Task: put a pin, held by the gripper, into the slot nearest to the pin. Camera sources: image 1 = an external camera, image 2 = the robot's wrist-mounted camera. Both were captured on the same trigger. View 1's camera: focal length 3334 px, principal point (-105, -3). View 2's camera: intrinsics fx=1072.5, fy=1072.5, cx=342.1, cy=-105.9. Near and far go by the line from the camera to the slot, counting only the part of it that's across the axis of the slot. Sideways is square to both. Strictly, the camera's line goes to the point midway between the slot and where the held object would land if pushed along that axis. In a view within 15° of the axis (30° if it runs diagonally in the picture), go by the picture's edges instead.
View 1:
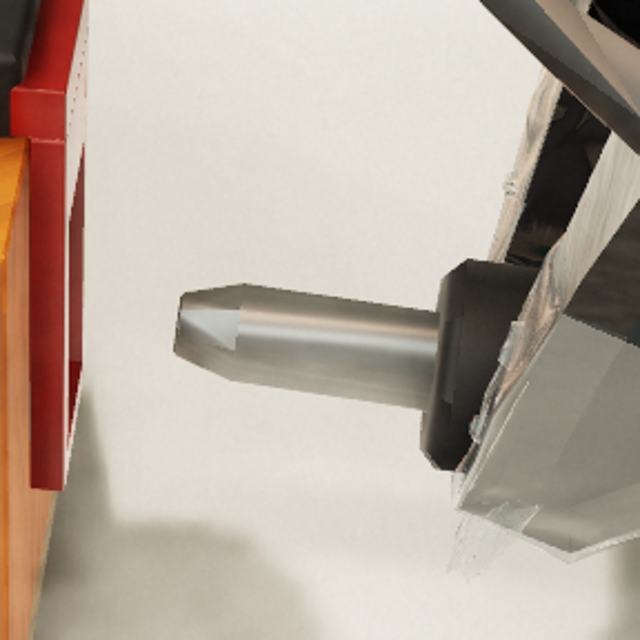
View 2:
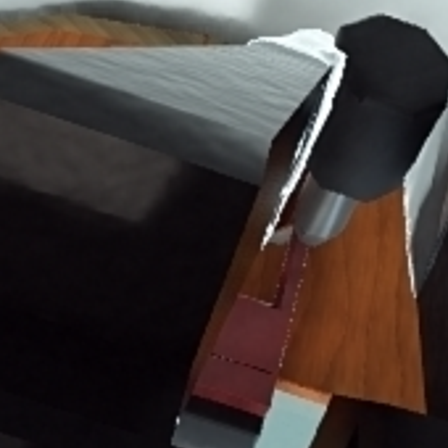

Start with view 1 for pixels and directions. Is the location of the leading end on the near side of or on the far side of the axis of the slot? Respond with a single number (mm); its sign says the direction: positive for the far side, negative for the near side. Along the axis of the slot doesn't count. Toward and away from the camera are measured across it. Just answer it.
-7.3
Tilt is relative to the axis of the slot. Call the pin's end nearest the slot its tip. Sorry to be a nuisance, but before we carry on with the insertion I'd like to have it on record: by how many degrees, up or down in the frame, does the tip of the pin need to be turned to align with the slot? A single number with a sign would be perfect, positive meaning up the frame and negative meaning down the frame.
-4°
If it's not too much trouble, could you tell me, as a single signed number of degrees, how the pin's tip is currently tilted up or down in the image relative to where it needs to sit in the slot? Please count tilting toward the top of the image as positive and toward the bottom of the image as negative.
+4°
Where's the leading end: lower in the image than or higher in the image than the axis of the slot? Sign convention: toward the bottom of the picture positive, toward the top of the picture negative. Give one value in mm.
1.7
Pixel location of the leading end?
(176, 323)
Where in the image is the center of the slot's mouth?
(74, 294)
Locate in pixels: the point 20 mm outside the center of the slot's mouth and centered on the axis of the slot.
(311, 314)
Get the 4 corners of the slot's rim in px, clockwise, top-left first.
(83, 143), (79, 361), (66, 441), (69, 222)
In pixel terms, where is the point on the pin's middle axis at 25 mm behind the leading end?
(481, 369)
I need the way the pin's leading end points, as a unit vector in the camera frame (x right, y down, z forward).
[-0.98, -0.14, 0.11]
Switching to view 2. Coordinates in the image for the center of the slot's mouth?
(264, 227)
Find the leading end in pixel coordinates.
(311, 231)
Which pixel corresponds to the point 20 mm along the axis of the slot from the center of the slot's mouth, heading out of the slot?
(292, 163)
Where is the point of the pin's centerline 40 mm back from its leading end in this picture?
(391, 71)
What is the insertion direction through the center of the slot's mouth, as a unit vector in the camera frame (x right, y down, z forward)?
[-0.26, 0.70, 0.66]
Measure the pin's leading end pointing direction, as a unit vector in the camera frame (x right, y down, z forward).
[-0.29, 0.73, 0.62]
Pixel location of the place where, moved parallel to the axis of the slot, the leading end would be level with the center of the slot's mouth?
(297, 258)
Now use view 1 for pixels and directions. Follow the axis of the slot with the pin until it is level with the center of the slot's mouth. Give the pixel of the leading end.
(66, 314)
